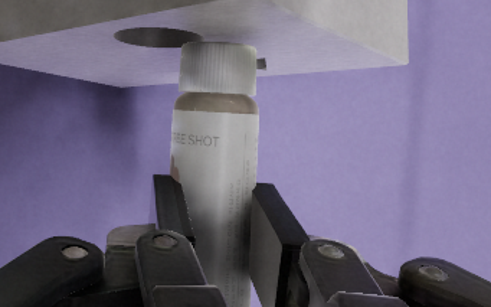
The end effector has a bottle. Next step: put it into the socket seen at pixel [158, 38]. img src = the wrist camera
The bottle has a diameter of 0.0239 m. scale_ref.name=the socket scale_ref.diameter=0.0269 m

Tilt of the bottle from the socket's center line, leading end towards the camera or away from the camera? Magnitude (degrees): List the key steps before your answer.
If it were straight, the bottle would be seen about 78° from end-on
It's seen about 84° from end-on
Its back end leans 84 - 78 = 6° away from the camera, so its leading end points towards the camera
Answer: Towards, 6 degrees

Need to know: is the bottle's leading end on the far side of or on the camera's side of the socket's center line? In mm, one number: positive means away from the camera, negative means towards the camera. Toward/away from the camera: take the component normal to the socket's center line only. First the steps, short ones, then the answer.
Leading end at (218, 45), socket at (158, 38)
Gap along the axis ≈ 2.7 mm
Pushed straight in, it lands at (219, 36)
Its miss has a component of 4.3 px towards the camera
Scale that way ≈ 0.78 px/mm
Offset = 4.3 / 0.78 = 5.5 mm
Answer: -5.5

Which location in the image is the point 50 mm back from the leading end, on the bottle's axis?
(210, 225)

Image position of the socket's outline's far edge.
(160, 47)

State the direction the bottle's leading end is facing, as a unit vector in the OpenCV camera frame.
[0.06, -1.00, 0.05]

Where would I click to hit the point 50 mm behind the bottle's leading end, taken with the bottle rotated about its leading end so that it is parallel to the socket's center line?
(212, 228)
